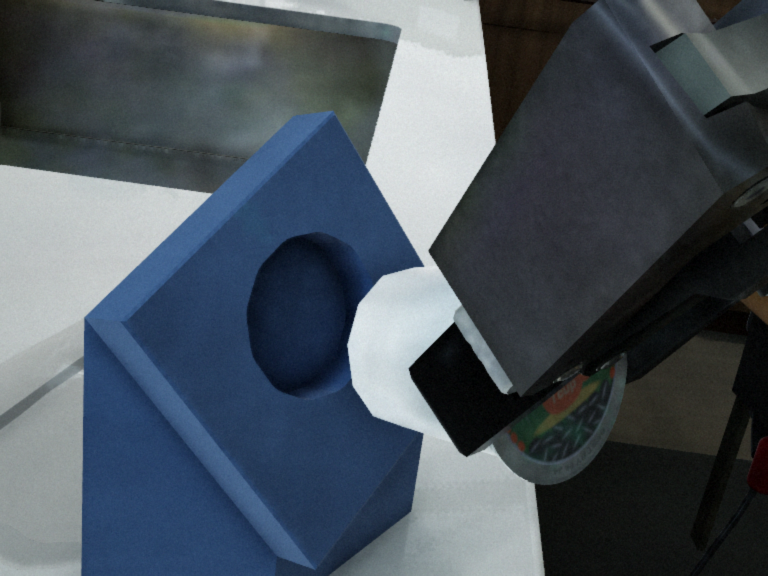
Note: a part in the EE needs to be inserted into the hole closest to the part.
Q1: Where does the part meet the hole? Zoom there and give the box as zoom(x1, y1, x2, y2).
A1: zoom(170, 180, 550, 560)
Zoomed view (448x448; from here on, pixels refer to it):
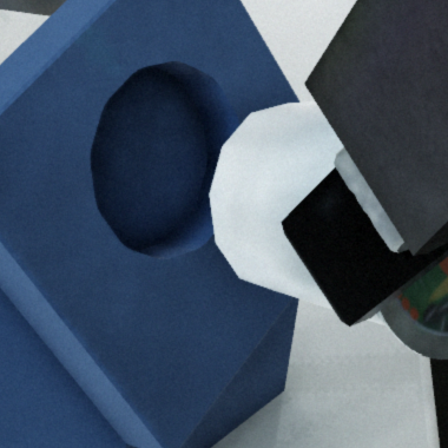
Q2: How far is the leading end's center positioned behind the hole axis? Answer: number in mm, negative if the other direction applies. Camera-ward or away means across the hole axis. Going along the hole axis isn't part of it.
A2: 15.7
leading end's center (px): (275, 196)
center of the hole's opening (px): (170, 160)
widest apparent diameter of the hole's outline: 199 px
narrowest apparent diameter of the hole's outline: 151 px
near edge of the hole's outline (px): (90, 151)
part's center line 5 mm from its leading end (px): (293, 198)
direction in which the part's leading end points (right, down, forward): [-0.69, -0.03, 0.72]
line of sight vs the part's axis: 45.0°
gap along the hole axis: 15.0 mm
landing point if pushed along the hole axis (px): (225, 191)
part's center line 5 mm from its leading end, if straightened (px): (293, 198)
